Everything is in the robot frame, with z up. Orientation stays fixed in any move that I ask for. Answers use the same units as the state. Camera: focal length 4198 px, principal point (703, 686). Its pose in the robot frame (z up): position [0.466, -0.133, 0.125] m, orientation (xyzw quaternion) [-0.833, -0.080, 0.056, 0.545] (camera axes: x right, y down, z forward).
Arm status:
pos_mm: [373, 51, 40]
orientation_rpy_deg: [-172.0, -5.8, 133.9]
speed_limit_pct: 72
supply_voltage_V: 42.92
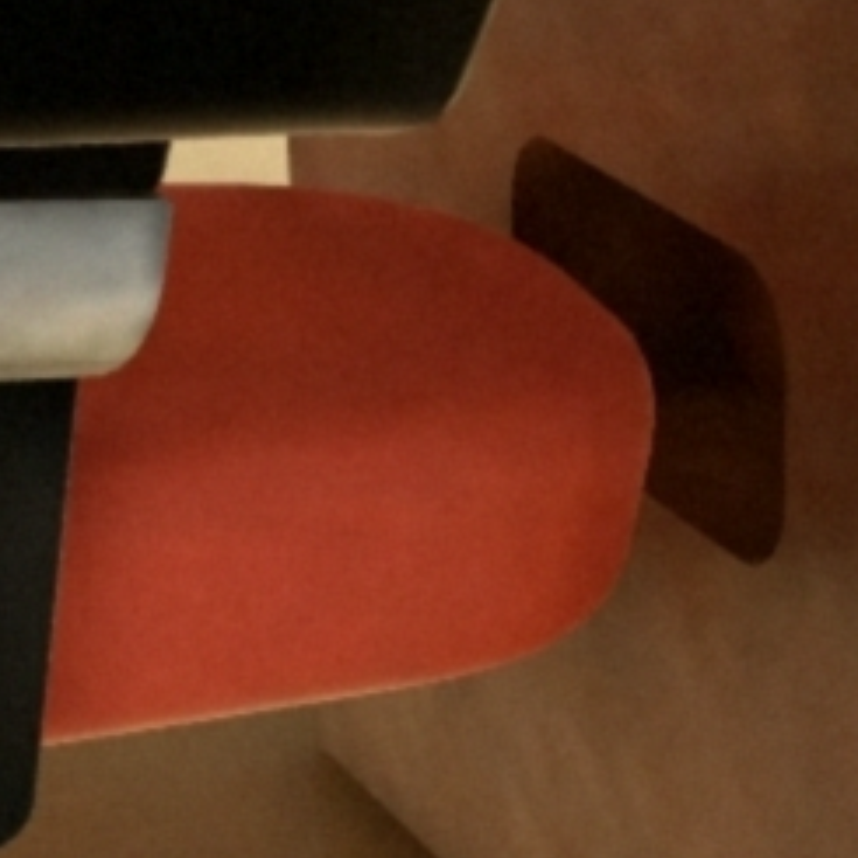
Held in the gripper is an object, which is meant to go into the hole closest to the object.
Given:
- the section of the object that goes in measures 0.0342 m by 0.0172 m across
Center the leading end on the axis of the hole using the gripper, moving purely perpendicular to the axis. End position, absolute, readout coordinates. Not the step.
[375, 48, 45]

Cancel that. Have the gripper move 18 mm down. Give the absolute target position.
[373, 51, 22]
